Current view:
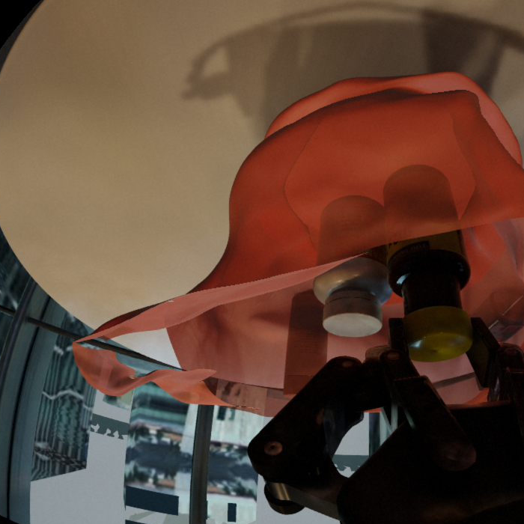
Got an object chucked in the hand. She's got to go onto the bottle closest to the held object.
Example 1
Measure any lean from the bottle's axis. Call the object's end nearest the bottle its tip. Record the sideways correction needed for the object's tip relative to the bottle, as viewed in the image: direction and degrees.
Right, 2°
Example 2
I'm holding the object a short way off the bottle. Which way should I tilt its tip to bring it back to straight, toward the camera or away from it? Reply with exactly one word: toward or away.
toward
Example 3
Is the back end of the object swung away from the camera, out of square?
No
